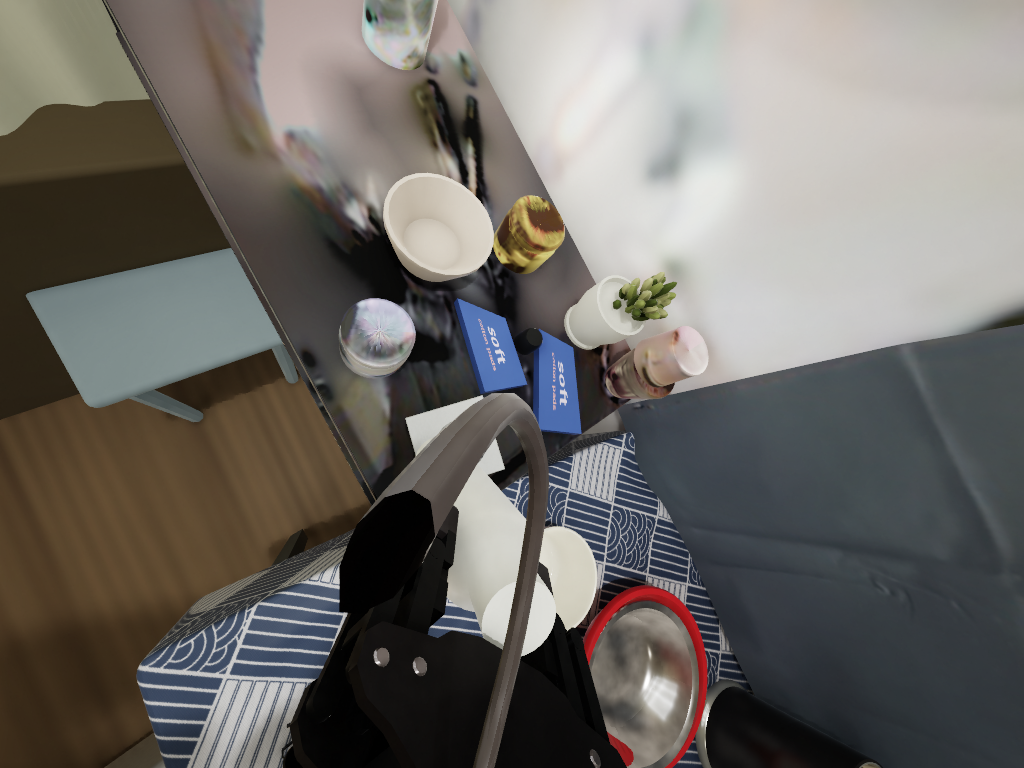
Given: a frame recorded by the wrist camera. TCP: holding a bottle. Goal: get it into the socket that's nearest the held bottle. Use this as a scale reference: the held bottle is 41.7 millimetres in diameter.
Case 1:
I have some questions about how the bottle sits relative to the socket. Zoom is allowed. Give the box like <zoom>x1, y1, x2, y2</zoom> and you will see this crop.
<zoom>370, 370, 550, 550</zoom>
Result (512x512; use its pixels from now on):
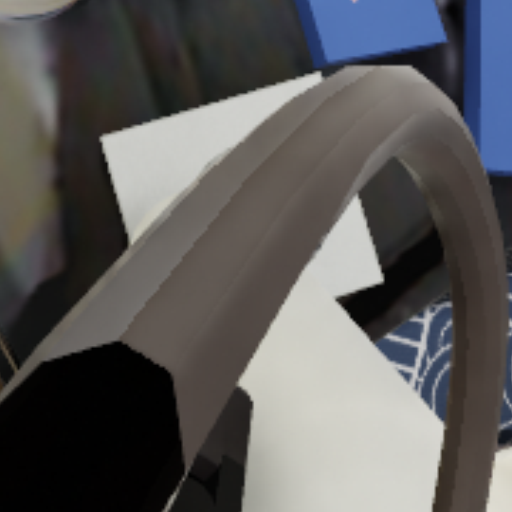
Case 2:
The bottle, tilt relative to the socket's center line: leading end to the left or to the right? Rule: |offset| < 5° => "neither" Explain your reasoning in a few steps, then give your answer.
Leading end at (201, 259)
50 mm back along its center line: (225, 307)
If it were straight, that would be at (189, 273)
The difference has a component of 36.5 px to the right
At about 4.14 px/mm, that's 36.5 / 4.14 = 8.8 mm
Its rear end leans asin(8.8 / 50) = 10° that way, so its leading end points to the left
=> left
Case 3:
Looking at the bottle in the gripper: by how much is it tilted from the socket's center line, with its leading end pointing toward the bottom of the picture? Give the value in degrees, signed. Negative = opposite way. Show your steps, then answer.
Leading end at (201, 259)
50 mm back along its center line: (225, 307)
If it were straight, that would be at (189, 273)
The difference has a component of 34.6 px toward the bottom of the picture
At about 4.18 px/mm, that's 34.6 / 4.18 = 8.3 mm
Its rear end leans asin(8.3 / 50) = 10° that way, so its leading end points toward the top of the picture
=> -10
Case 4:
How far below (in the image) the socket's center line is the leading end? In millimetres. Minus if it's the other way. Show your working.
Leading end at (201, 259), socket at (258, 213)
Gap along the axis ≈ 8.1 mm
Pushed straight in, it lands at (203, 257)
Its miss has a component of 43.6 px toward the bottom of the picture
Scale that way ≈ 3.39 px/mm
Offset = 43.6 / 3.39 = 12.9 mm
=> 12.9
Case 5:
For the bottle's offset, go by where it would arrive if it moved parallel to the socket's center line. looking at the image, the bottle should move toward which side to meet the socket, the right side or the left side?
the right side
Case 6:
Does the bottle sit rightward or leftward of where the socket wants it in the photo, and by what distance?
Leftward, 16.1 mm
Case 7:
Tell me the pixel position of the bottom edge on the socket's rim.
(257, 286)
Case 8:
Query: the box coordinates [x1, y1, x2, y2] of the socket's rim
[186, 141, 329, 286]
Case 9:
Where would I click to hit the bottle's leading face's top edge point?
(204, 187)
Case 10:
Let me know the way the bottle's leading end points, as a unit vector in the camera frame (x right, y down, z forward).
[-0.30, -0.04, 0.95]
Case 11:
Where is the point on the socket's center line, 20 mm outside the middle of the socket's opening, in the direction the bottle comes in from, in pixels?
(258, 215)
